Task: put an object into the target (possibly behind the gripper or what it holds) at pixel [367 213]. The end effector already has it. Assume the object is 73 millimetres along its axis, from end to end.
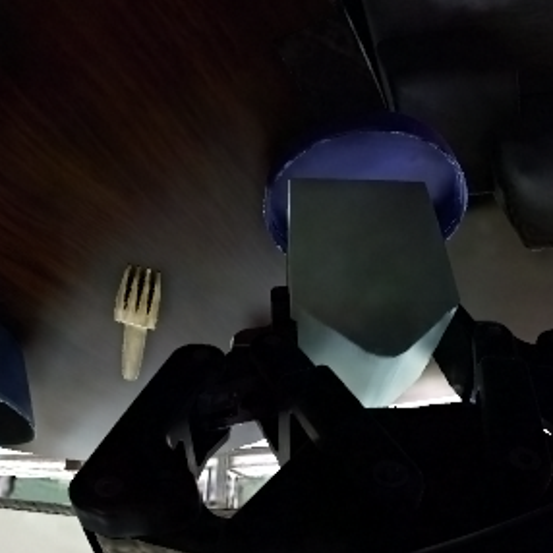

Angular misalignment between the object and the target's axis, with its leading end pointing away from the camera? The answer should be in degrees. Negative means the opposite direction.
-1
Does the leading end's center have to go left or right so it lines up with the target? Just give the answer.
right
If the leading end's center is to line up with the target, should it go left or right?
right
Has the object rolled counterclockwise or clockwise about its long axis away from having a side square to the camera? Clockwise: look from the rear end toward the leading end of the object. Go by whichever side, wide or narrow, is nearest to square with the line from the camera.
clockwise
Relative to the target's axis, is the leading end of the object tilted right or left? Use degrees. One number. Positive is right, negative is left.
-1
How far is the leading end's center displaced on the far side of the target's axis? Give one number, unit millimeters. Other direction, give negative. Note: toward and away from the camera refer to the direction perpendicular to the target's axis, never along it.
-15.1
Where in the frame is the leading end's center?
[350, 226]
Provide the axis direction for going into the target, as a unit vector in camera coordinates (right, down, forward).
[0.01, -0.82, 0.58]
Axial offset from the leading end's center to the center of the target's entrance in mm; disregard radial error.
21.7 mm
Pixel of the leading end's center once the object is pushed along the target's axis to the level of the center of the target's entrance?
[345, 190]
